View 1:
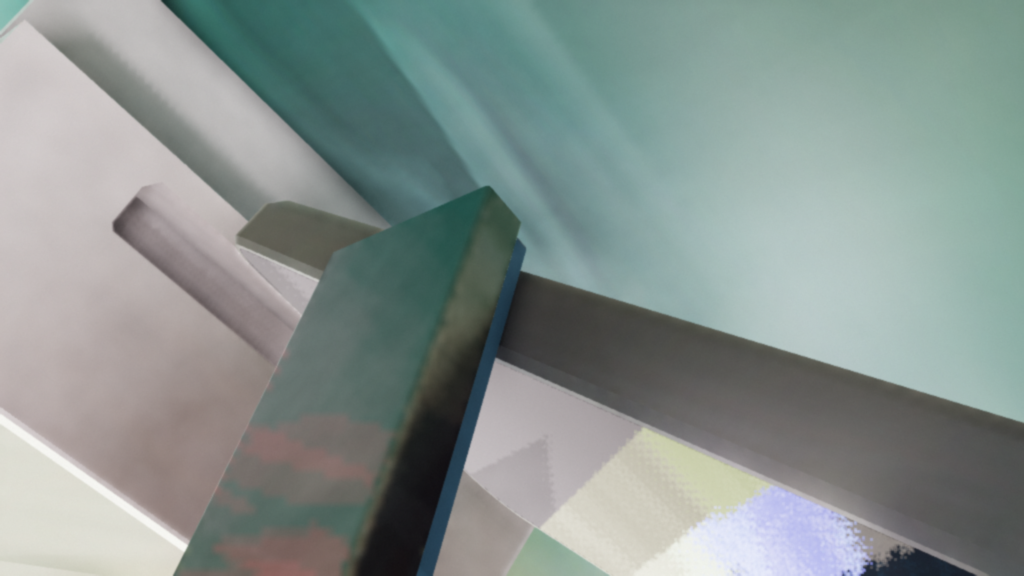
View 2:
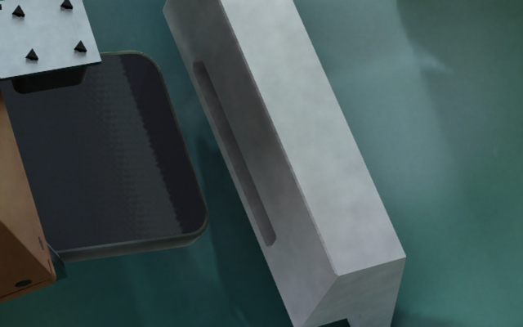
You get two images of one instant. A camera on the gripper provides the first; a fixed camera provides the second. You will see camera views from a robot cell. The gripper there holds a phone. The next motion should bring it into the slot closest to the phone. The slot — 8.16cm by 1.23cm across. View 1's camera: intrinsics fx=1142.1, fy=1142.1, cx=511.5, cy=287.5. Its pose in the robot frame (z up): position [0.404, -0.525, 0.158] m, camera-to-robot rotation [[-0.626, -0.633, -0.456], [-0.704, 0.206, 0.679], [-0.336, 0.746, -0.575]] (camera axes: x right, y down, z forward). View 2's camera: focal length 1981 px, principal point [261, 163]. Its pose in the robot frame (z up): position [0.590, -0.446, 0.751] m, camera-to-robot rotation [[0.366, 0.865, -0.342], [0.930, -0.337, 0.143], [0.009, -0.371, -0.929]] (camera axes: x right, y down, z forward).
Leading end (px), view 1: [386, 359]
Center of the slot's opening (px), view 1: [297, 343]
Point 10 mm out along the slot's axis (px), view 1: [321, 346]
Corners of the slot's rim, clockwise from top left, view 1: [153, 174], [454, 440], [422, 489], [107, 226]
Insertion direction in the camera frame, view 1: [-0.59, 0.00, 0.81]
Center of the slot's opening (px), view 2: [233, 150]
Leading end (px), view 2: [180, 145]
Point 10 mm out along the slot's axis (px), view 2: [209, 155]
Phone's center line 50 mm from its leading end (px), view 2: [61, 157]
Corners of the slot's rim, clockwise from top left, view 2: [198, 50], [277, 237], [268, 251], [191, 66]
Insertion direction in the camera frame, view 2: [0.89, -0.22, 0.39]
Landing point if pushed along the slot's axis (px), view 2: [222, 134]
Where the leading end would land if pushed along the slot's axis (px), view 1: [342, 354]
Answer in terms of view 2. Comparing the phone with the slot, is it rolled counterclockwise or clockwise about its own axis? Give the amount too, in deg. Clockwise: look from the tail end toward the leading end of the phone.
Clockwise, 2 degrees
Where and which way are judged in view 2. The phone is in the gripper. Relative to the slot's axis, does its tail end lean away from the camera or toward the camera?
Toward
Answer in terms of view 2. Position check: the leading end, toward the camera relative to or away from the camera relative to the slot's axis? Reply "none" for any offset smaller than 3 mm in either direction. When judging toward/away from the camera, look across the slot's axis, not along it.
Away
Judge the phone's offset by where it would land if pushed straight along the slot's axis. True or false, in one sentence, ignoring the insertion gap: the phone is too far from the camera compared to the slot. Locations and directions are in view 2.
True, it is too far from the camera.
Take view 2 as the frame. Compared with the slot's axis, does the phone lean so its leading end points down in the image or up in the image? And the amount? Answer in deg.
Down, 7 degrees
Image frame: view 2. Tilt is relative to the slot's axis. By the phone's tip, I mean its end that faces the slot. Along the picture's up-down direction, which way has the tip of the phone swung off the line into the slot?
Downward
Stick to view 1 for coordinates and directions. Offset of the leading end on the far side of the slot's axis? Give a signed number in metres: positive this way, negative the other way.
+0.0096
